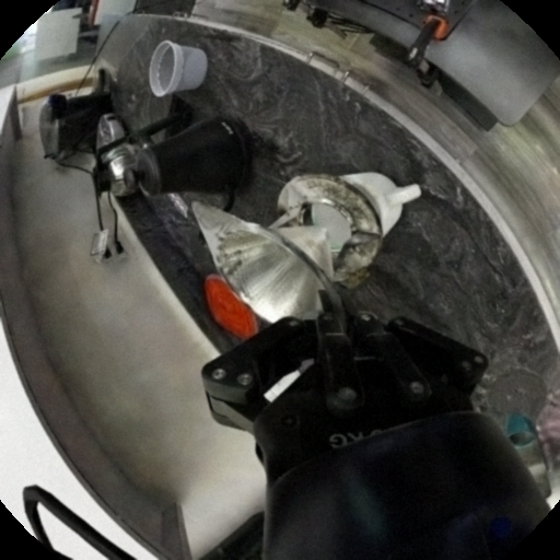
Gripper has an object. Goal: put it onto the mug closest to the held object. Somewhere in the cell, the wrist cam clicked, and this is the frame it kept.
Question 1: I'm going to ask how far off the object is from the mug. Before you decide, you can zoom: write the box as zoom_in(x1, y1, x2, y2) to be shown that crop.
zoom_in(240, 140, 440, 340)
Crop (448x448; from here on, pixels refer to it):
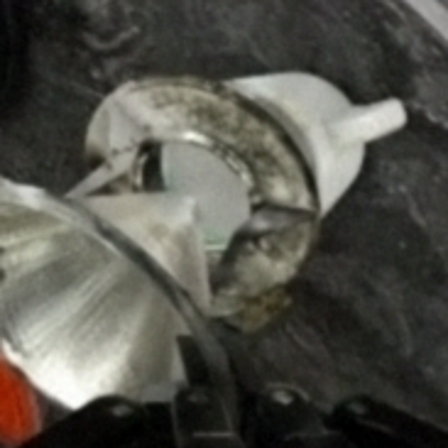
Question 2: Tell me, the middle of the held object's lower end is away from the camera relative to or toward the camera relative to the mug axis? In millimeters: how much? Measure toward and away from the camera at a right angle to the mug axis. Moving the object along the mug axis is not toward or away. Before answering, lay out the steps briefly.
Leading end at (195, 194), mug at (236, 173)
Gap along the axis ≈ 34.3 mm
Pushed straight on, it lands at (234, 172)
Its miss has a component of 2.0 px away from the camera
Scale that way ≈ 1.95 px/mm
Offset = 2.0 / 1.95 = 1.0 mm
Final answer: 1.0 mm away
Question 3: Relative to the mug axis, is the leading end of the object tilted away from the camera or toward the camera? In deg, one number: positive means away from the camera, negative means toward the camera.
-6
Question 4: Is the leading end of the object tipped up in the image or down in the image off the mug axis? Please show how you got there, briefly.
Leading end at (195, 194)
50 mm back along its center line: (128, 274)
If it were straight, that would be at (117, 240)
The difference has a component of 35.0 px down in the image
At about 3.08 px/mm, that's 35.0 / 3.08 = 11.4 mm
Its back end leans asin(11.4 / 50) = 13° that way, so its leading end points up in the image
Final answer: Up
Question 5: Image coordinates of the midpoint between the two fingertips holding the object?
(204, 365)
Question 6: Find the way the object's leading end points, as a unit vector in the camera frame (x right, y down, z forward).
[0.56, -0.66, 0.51]
